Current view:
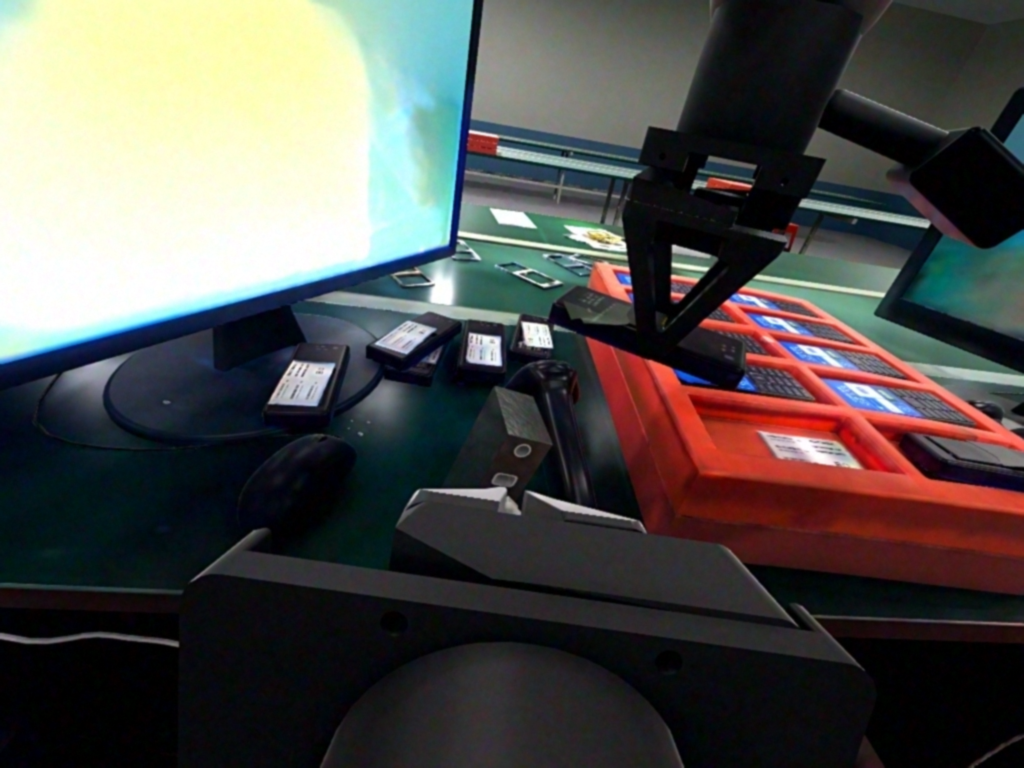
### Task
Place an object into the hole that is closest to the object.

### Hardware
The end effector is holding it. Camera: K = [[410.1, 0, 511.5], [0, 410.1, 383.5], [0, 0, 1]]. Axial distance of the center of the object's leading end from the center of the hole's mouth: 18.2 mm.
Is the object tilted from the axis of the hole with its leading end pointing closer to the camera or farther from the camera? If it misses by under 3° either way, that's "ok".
farther

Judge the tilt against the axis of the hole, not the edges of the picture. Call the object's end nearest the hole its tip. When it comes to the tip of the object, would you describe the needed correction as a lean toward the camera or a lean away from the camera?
Toward

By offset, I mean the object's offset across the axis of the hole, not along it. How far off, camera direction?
6.3 mm too close to the camera.

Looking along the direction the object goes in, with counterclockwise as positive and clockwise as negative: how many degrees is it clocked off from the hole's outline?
-25.2°

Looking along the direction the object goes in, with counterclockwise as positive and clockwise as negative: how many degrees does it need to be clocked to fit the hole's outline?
25.2°

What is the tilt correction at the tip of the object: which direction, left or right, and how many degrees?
Left, 10.2°

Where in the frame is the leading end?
[511, 501]

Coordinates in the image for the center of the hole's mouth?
[504, 480]

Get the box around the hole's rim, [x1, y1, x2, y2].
[493, 474, 515, 485]

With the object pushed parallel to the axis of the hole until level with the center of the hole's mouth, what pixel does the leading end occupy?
[503, 470]

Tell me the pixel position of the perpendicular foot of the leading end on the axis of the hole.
[512, 510]
